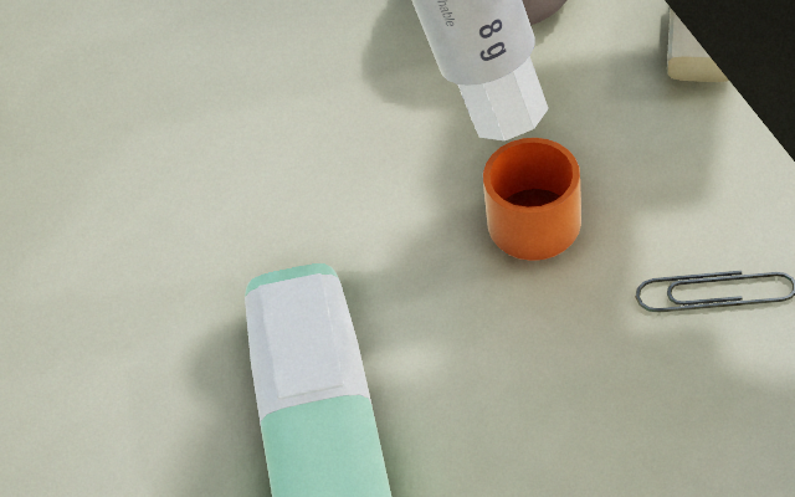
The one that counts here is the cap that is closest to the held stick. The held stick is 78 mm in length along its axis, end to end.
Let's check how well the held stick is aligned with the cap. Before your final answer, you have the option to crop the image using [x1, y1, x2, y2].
[300, 0, 670, 370]
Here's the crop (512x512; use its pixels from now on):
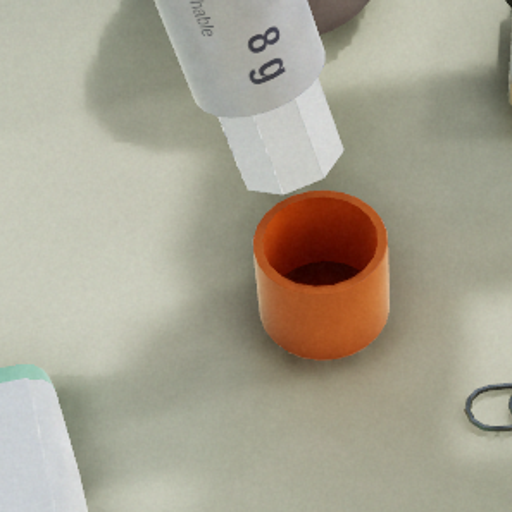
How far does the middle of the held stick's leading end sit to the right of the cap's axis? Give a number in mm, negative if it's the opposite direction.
-3.7
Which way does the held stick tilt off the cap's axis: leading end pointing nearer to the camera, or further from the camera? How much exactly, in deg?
nearer, 11°
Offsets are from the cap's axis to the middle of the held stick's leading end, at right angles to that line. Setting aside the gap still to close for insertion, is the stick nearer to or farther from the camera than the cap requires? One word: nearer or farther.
farther
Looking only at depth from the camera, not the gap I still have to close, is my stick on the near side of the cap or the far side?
It's on the far side.
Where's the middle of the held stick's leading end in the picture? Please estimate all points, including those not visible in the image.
[290, 158]
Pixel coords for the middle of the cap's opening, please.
[320, 241]
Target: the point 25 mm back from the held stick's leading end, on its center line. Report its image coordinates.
[241, 28]
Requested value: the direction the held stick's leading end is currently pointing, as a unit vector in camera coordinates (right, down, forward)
[0.33, 0.70, 0.63]
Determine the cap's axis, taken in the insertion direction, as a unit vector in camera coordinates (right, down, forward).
[0.11, 0.59, 0.80]
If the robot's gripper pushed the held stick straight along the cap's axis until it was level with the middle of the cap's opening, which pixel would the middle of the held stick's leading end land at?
[296, 238]
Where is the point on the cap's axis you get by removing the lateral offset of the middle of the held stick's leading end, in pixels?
[315, 161]
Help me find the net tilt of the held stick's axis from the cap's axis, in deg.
17°
